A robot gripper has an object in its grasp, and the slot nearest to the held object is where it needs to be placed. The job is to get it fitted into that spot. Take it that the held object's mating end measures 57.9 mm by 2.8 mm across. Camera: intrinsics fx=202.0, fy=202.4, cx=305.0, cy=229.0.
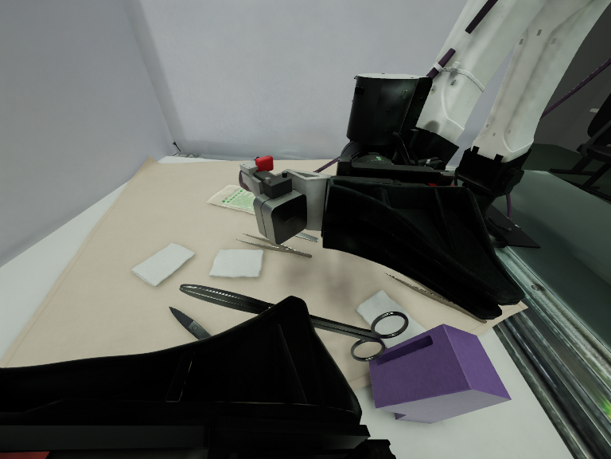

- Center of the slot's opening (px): (400,351)
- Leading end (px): (392,341)
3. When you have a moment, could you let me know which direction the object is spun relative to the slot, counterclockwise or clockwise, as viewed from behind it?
Counterclockwise
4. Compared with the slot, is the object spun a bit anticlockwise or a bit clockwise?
anticlockwise
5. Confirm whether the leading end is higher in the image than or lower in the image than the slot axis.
Higher
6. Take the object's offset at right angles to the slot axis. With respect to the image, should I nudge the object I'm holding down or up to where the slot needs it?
down
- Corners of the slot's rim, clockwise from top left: (375,358), (430,334), (433,343), (377,366)
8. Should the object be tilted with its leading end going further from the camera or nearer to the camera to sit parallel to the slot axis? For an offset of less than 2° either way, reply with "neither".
Nearer
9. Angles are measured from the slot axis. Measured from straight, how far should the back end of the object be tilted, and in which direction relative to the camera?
3°, away from the camera
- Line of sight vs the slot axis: 46°
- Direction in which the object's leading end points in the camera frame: [0.88, 0.36, 0.30]
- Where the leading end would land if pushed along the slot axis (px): (401,344)
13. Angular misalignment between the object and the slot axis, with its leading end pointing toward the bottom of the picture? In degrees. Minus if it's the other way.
-2
